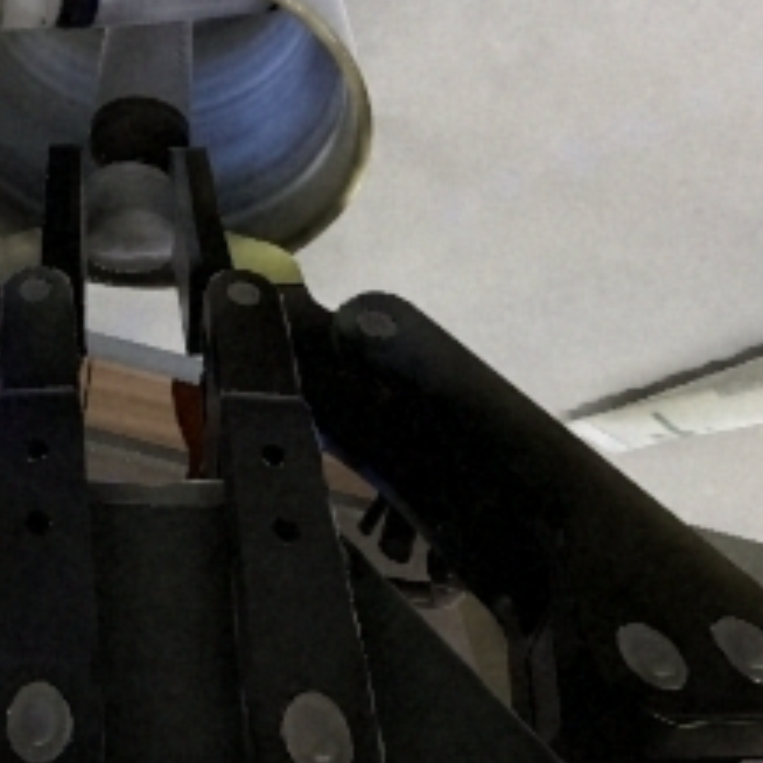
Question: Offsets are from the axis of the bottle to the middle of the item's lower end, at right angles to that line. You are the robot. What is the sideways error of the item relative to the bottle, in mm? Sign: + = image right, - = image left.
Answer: -1.5 mm

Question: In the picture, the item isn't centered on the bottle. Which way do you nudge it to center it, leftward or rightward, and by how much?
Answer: Rightward, 1.5 mm

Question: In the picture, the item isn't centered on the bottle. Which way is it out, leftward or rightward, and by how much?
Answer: Leftward, 1.5 mm

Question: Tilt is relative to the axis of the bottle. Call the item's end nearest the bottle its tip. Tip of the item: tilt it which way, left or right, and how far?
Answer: 6° to the right
